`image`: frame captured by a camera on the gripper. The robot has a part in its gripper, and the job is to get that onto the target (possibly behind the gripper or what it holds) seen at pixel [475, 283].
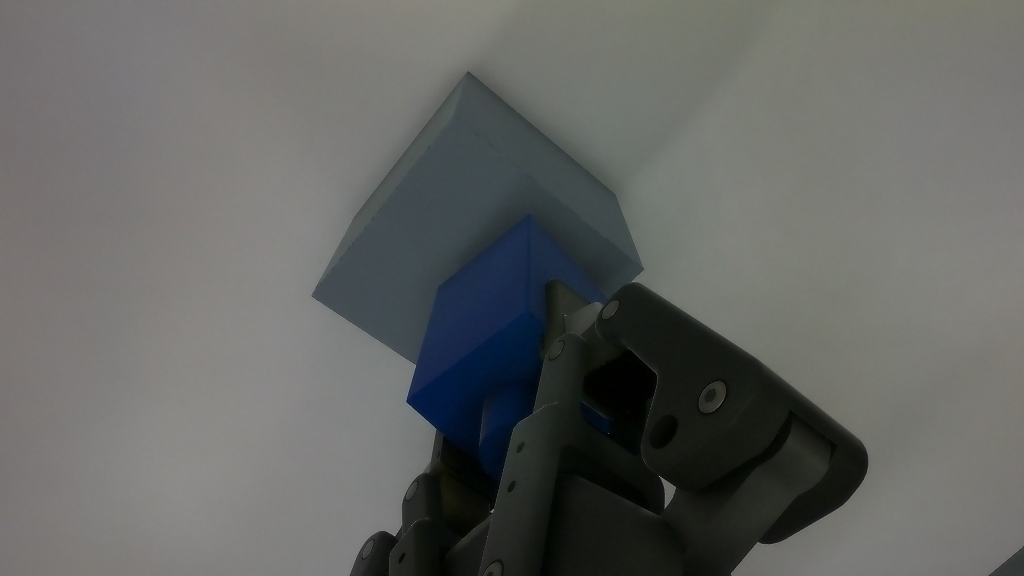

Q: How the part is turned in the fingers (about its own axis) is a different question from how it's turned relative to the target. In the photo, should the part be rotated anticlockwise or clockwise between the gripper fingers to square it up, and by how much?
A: It should be rotated 9° anticlockwise between the fingers.
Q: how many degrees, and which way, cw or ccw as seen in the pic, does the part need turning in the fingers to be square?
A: 9° ccw
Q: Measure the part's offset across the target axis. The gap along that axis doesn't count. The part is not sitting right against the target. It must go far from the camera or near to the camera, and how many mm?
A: Far from the camera, by 1.4 mm.
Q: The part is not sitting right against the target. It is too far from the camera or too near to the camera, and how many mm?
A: Too near to the camera, by 1.4 mm.
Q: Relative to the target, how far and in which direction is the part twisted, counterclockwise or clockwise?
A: It's twisted 9° clockwise.
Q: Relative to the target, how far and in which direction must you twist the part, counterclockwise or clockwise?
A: Twist it 9° counterclockwise.
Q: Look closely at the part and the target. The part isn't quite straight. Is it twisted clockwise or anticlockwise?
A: clockwise
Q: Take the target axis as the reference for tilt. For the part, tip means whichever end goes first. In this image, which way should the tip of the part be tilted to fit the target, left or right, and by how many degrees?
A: Left, 2 degrees
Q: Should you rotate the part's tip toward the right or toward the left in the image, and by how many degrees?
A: Toward the left, 2°
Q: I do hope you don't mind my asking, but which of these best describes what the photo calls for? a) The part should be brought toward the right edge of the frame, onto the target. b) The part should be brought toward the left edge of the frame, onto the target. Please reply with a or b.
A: b
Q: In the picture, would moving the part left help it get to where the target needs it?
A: Yes
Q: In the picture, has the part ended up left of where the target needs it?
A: No
